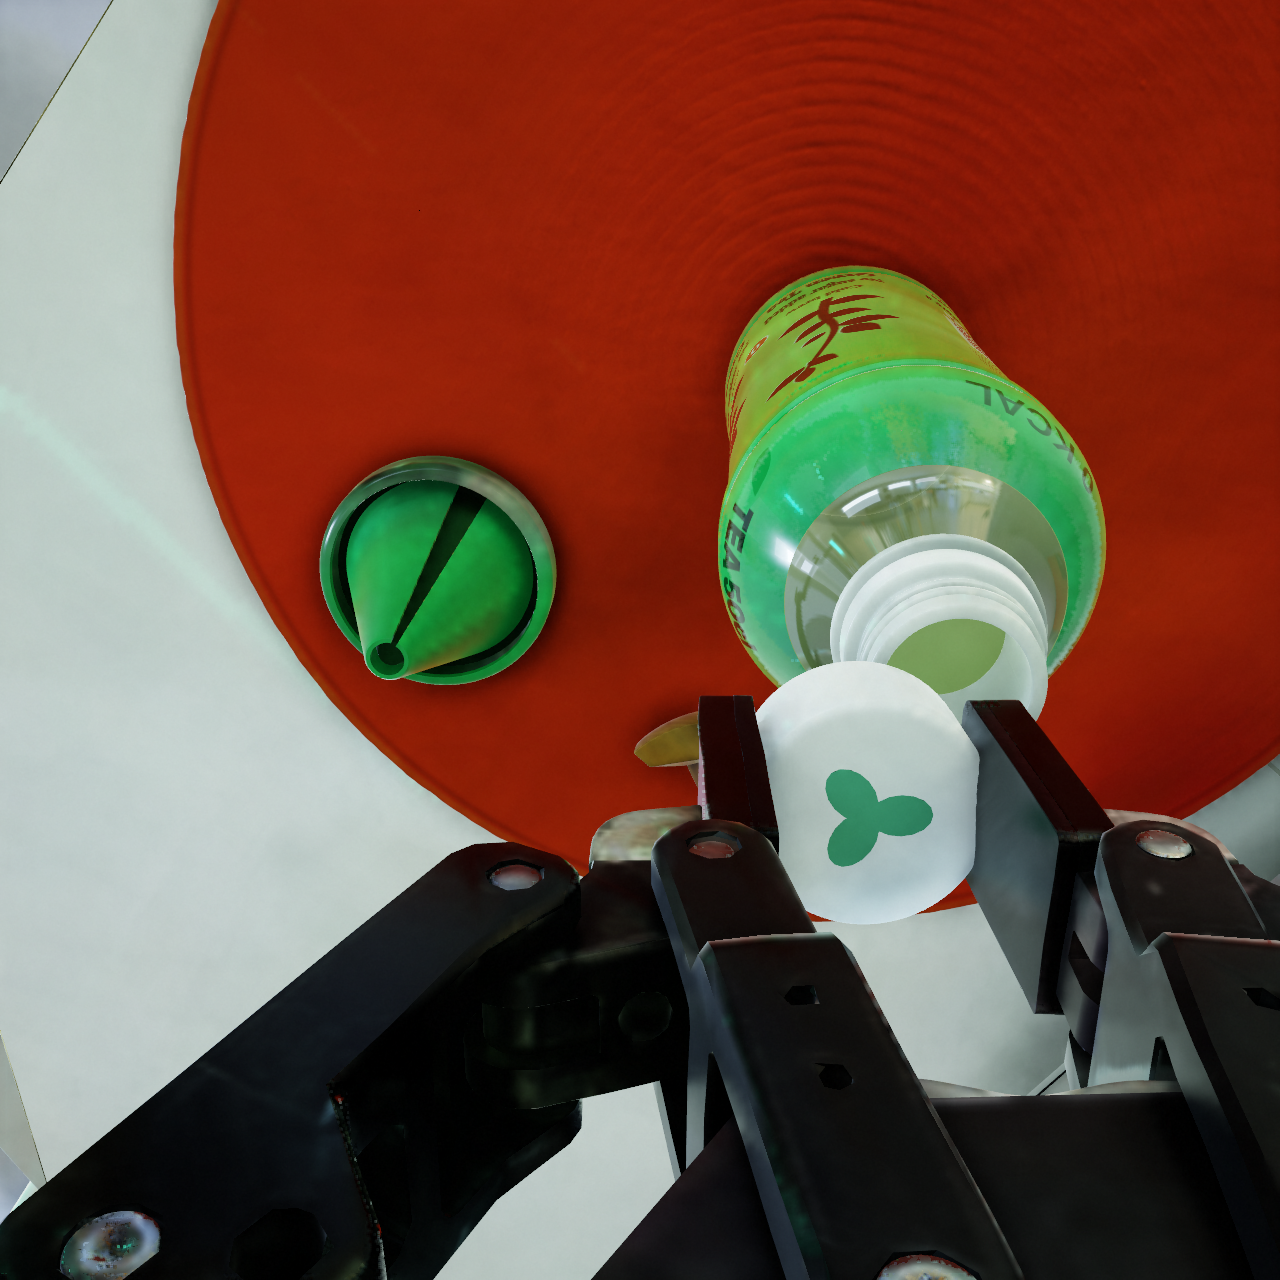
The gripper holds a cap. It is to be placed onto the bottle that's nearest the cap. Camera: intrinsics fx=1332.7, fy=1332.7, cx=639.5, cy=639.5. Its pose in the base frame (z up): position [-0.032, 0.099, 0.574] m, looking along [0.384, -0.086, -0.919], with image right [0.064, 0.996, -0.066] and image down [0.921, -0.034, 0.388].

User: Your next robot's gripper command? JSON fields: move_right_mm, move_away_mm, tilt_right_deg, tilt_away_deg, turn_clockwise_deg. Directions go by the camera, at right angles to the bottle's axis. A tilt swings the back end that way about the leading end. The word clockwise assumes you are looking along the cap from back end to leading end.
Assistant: {"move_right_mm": 16.5, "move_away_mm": -1.0, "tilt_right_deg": -6, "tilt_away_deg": 5, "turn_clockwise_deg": 0}

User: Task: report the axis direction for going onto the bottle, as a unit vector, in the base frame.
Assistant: [0.00, 0.00, -1.00]

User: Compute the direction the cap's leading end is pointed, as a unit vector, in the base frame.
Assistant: [0.12, -0.08, -0.99]

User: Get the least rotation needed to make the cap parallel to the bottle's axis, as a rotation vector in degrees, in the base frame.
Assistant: [4, 7, 0]

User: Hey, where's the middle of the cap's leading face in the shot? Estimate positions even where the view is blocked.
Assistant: (850, 767)

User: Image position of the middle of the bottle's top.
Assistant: (956, 689)

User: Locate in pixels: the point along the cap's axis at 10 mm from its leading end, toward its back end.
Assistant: (862, 796)

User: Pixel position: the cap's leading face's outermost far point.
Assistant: (878, 867)

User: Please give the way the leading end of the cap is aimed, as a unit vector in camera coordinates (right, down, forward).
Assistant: [-0.01, -0.27, 0.96]

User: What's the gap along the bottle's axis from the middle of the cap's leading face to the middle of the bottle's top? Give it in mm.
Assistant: 13.4 mm

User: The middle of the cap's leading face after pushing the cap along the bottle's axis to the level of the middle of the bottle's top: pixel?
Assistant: (842, 723)

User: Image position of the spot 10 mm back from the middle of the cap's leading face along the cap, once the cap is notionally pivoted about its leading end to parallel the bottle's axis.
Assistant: (856, 805)
